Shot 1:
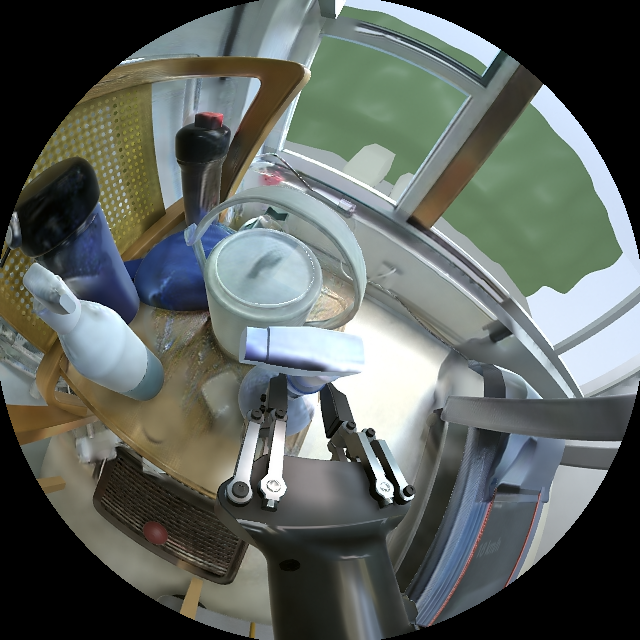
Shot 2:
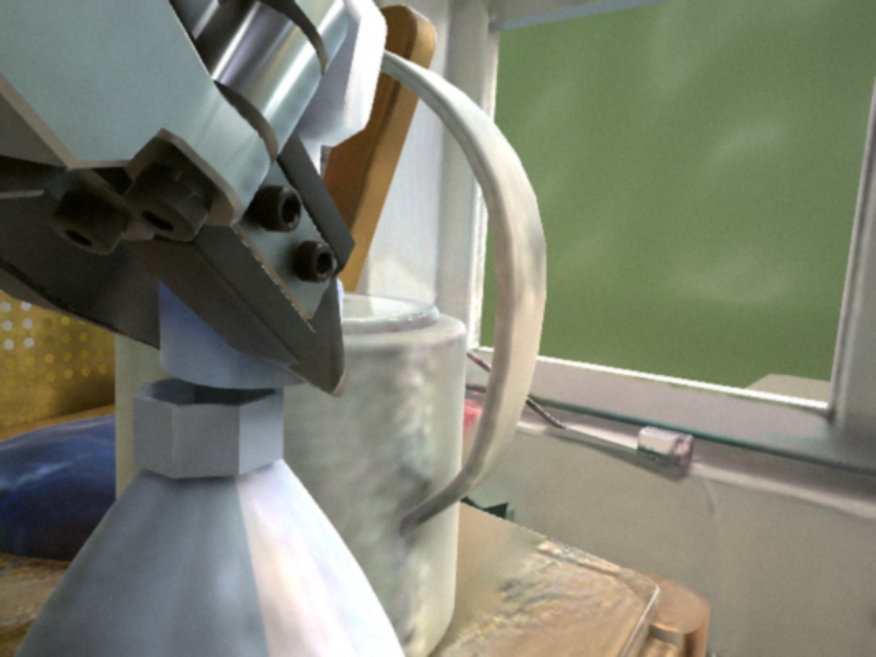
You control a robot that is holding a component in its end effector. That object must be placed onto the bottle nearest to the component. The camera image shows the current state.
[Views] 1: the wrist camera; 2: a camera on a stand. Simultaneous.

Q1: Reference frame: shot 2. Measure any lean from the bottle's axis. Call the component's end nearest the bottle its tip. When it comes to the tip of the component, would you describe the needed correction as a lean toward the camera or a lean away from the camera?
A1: Toward

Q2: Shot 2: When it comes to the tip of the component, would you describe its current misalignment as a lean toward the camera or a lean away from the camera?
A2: Away

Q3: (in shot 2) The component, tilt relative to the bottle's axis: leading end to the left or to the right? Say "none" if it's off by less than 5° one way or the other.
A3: none

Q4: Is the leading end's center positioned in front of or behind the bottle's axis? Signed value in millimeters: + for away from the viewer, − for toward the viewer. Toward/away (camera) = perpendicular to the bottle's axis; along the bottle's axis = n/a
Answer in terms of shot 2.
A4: 1.9

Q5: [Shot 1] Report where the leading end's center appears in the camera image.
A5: [301, 375]

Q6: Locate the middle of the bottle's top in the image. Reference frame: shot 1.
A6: [294, 382]

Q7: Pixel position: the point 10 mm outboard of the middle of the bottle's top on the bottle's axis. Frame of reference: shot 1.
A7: [296, 379]

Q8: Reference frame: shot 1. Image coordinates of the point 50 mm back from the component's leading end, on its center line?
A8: [327, 363]

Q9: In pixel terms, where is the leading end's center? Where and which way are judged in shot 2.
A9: [253, 358]

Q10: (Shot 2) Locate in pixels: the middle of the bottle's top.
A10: [213, 388]

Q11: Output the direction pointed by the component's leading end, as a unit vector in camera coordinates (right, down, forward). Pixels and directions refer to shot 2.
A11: [-0.09, 0.96, 0.26]

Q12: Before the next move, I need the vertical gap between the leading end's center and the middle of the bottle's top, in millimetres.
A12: 5.3 mm

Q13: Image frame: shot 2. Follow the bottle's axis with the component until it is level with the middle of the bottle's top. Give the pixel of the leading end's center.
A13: [253, 385]

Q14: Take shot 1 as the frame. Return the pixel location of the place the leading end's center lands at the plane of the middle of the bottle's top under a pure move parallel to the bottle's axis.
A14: [300, 376]

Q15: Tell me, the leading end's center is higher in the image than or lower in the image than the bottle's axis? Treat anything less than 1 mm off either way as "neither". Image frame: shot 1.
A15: Higher

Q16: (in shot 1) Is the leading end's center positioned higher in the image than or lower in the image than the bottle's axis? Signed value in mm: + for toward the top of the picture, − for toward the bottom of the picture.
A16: 5.3
